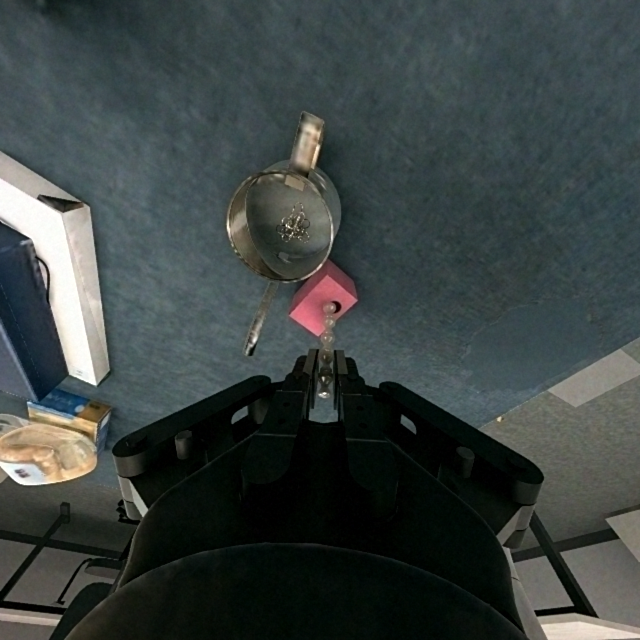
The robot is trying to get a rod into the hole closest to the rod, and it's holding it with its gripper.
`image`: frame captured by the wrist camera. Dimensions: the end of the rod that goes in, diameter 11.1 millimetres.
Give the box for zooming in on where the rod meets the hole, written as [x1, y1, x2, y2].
[290, 240, 390, 340]
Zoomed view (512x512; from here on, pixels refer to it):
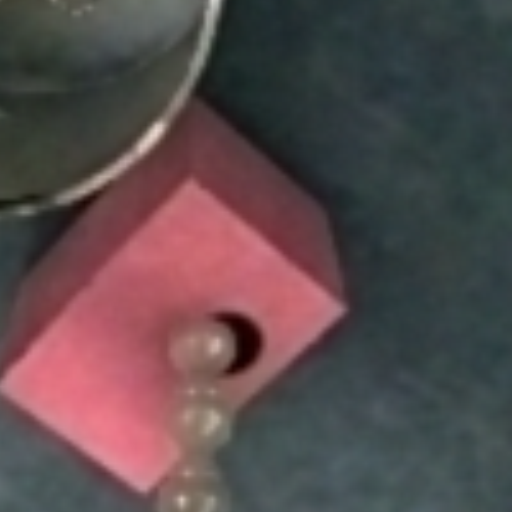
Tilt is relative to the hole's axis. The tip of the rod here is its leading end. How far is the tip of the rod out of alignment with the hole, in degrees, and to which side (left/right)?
3 degrees, right
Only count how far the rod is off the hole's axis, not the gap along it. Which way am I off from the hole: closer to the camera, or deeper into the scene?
Closer to the camera.
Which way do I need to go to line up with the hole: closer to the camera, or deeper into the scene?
Deeper into the scene.
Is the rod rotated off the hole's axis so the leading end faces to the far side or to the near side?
near side
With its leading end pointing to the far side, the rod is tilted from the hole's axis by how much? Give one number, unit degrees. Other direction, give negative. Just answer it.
-18
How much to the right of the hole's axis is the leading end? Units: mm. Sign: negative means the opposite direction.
-4.1
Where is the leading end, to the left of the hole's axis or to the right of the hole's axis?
left
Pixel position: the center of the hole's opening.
(226, 344)
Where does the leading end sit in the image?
(202, 337)
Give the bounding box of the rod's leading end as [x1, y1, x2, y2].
[170, 314, 234, 358]
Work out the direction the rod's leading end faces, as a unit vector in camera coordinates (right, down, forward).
[0.07, -0.77, 0.64]
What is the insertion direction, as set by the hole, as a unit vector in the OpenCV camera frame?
[0.04, -0.54, 0.84]
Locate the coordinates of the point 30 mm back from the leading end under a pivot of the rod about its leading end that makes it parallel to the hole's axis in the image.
(202, 436)
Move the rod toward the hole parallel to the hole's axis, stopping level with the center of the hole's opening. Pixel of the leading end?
(202, 331)
